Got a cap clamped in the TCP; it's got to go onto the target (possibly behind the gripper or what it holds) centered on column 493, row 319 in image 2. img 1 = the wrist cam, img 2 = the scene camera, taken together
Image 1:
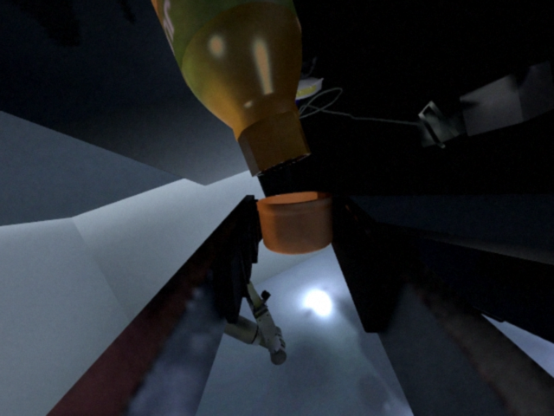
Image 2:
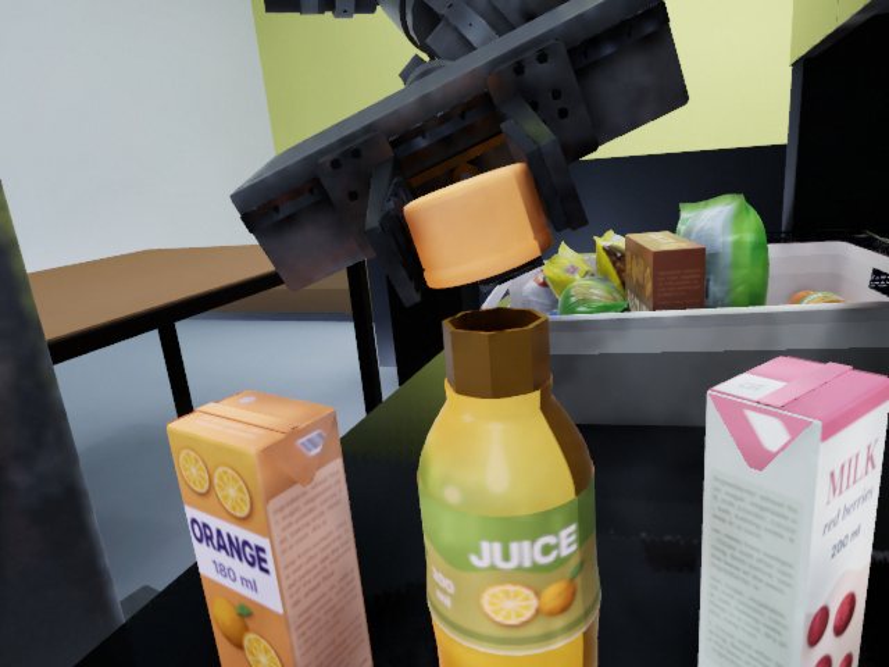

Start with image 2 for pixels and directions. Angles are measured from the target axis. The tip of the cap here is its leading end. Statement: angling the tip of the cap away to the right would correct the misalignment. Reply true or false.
false

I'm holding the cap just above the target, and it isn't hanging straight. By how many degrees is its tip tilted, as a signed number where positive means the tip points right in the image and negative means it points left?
14°

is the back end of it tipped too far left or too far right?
left

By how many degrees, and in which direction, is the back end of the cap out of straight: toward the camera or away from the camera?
2°, toward the camera
